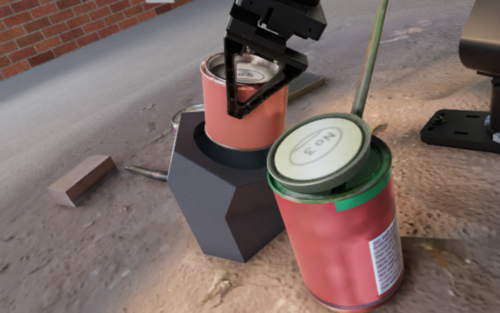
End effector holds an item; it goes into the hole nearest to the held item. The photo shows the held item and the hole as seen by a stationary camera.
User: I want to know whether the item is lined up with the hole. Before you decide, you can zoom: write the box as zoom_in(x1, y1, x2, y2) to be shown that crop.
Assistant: zoom_in(130, 30, 290, 190)
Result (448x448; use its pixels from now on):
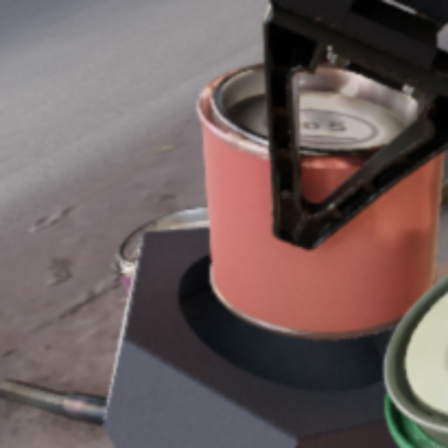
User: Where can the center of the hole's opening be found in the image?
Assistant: (293, 314)
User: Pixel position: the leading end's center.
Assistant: (323, 274)
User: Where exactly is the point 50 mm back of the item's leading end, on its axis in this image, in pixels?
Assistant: (326, 145)
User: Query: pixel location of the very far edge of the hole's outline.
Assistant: (313, 258)
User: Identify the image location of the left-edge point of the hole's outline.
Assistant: (182, 275)
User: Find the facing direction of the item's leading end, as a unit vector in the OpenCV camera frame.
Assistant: [-0.03, 0.80, 0.60]
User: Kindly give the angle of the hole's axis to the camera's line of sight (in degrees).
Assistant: 56 degrees
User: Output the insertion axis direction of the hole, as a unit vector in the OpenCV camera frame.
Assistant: [-0.29, 0.76, 0.58]
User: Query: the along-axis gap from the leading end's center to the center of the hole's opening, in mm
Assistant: 19.7 mm
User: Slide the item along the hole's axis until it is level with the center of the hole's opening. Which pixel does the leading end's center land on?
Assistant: (308, 317)
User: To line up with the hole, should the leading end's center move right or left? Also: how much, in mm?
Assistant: Left, 5.5 mm
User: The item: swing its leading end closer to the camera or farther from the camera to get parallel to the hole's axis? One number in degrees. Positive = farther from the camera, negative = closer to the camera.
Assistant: -3
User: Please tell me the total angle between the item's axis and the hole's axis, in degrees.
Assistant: 15 degrees
